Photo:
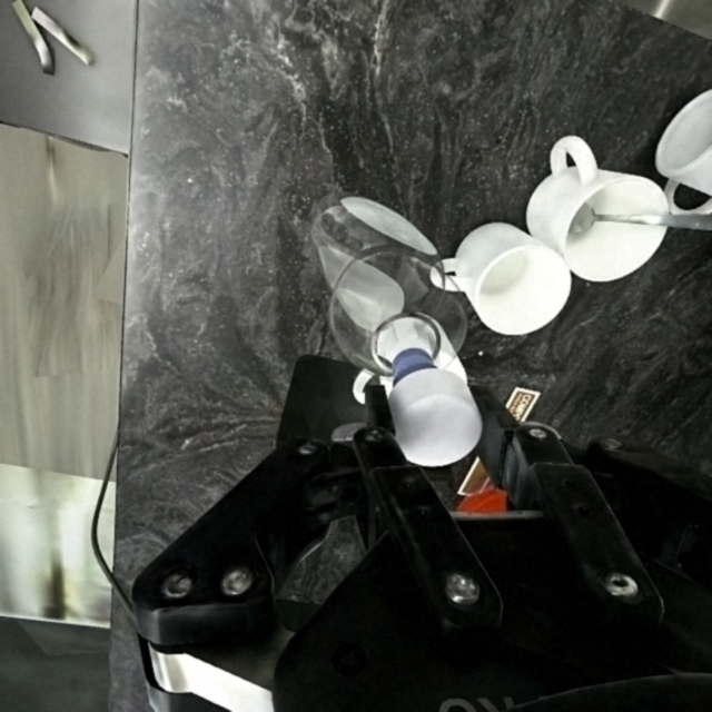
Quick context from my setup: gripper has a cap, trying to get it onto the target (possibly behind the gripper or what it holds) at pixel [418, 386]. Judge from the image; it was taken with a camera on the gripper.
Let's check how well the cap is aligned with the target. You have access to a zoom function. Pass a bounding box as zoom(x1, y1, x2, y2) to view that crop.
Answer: zoom(370, 340, 500, 470)
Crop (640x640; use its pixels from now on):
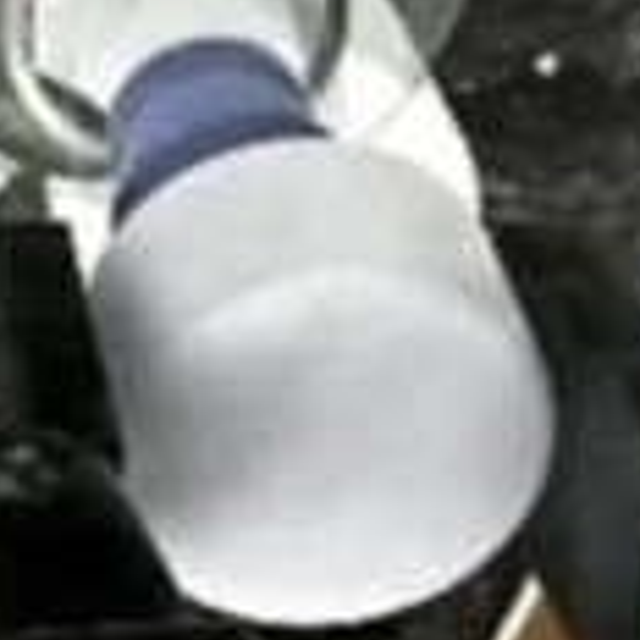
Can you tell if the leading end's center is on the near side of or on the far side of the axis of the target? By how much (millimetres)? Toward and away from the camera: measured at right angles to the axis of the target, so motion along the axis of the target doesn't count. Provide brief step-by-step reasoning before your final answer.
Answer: Leading end at (288, 315), target at (239, 226)
Gap along the axis ≈ 8.4 mm
Pushed straight on, it lands at (269, 253)
Its miss has a component of 33.8 px to the far side
Scale that way ≈ 10.34 px/mm
Offset = 33.8 / 10.34 = 3.3 mm
Answer: far side, 3.3 mm
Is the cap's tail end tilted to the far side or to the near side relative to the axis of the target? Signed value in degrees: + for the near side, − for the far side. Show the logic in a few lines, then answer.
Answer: Leading end at (288, 315)
10 mm back along its center line: (314, 397)
If it were straight, that would be at (313, 397)
The difference has a component of 0.2 px to the near side
At about 10.82 px/mm, that's 0.2 / 10.82 = 0.0 mm
Its tail end leans asin(0.0 / 10) = 0° that way
Answer: 0
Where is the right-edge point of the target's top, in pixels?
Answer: (369, 189)
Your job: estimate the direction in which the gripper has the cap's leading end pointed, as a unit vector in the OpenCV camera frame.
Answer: [-0.05, -0.49, 0.87]
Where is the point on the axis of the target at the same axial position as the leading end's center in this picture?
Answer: (257, 288)
